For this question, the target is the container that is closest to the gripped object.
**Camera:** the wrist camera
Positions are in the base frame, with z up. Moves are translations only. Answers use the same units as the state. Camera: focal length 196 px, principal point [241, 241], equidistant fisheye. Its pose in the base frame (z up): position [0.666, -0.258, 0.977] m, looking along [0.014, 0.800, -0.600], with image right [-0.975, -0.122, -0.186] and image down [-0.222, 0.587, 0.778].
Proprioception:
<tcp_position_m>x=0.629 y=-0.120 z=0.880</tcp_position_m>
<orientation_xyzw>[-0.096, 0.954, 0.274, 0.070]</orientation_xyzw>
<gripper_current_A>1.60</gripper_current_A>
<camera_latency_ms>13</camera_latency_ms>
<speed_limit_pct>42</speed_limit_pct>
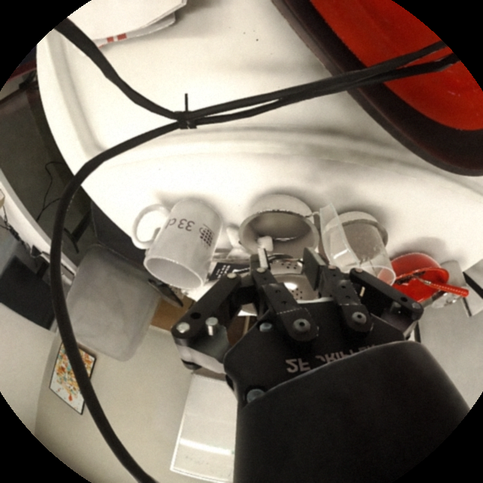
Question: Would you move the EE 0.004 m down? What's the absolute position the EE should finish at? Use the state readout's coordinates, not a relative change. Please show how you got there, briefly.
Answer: Now at x=0.629 y=-0.120 z=0.880
Move by x=0.000 y=0.000 z=-0.004
x: 0.629 + 0.000 = 0.629
y: -0.120 + 0.000 = -0.120
z: 0.880 - 0.004 = 0.876
=> x=0.629 y=-0.120 z=0.876
